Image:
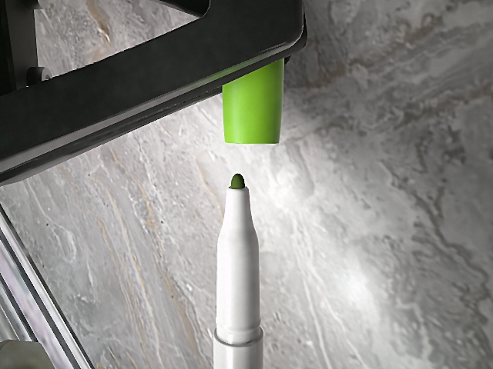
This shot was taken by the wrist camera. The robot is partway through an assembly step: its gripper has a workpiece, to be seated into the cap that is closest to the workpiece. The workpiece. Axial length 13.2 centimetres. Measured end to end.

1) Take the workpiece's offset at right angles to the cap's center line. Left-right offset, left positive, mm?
2.6 mm
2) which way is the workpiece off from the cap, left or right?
left
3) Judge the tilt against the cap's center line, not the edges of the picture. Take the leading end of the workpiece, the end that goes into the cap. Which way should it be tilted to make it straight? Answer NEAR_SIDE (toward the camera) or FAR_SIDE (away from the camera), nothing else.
FAR_SIDE
